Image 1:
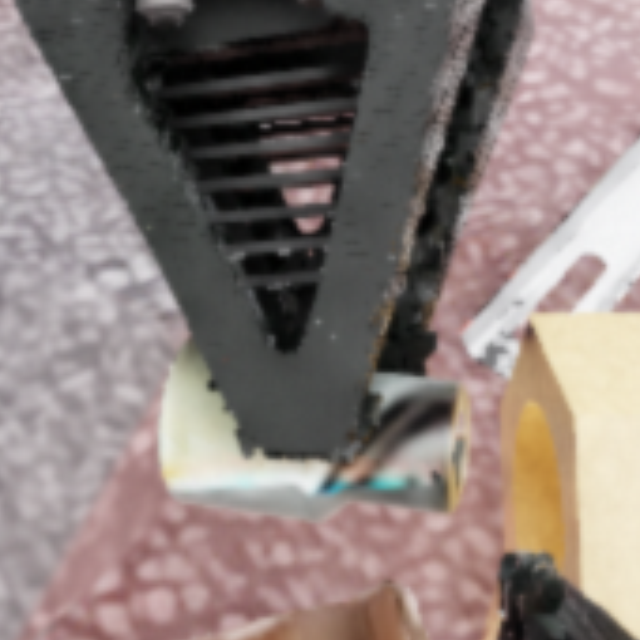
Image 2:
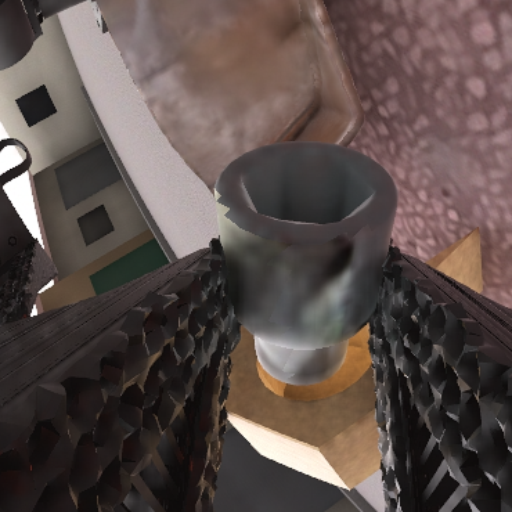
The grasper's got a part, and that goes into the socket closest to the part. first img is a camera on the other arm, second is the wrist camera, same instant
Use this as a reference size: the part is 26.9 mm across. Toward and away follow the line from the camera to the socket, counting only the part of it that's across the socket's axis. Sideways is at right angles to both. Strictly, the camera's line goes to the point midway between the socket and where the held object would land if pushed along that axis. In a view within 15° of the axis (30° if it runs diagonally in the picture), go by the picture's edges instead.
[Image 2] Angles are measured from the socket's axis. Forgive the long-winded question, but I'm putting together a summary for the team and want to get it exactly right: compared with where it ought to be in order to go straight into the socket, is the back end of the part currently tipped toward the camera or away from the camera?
Toward

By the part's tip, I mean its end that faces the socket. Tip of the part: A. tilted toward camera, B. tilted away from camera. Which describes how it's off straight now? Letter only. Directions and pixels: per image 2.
B

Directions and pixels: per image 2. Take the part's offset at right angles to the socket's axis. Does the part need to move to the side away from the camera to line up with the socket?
Yes

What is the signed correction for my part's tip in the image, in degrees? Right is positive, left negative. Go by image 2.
16°

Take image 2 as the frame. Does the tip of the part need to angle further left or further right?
Further right
